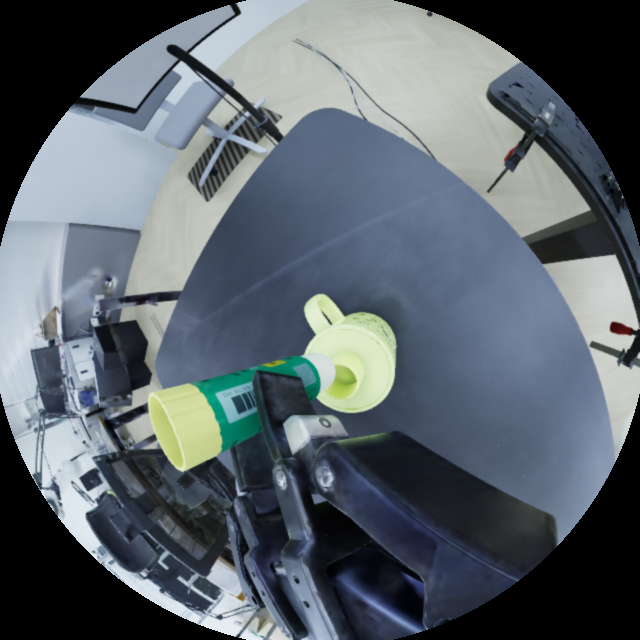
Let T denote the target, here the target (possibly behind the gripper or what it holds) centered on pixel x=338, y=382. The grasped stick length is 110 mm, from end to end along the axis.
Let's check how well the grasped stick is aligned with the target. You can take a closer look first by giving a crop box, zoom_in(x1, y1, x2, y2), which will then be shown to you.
zoom_in(180, 290, 370, 480)
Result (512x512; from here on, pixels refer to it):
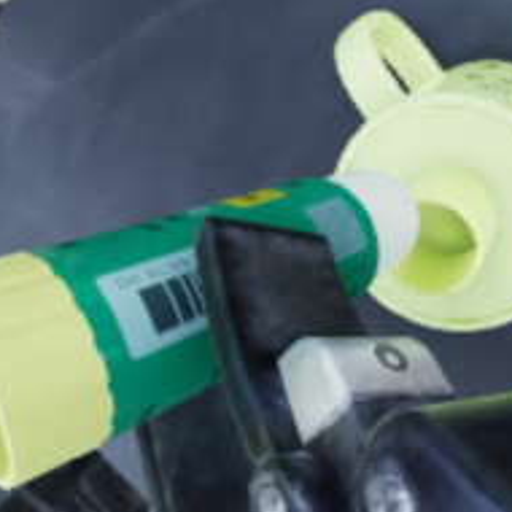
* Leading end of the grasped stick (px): [376, 216]
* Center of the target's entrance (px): [428, 247]
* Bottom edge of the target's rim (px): [427, 291]
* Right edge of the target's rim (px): [477, 253]
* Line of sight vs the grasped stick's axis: 33°
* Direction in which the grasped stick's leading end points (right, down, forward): [0.50, -0.04, 0.87]
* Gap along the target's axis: 13.5 mm
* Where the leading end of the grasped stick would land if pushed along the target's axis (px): [392, 200]

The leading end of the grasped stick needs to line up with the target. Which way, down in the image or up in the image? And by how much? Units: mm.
Down, 12.9 mm

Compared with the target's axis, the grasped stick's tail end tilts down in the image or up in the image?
Up

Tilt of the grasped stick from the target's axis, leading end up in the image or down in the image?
Down

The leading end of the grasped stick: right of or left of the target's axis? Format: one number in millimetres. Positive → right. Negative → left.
-10.5

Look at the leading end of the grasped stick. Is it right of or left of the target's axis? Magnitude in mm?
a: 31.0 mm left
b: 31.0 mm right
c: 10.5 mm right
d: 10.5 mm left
d

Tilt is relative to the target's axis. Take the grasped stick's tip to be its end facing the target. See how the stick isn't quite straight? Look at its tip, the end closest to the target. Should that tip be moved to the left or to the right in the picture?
Left

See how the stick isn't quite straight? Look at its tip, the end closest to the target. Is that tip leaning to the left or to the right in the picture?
Right
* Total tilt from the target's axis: 12°
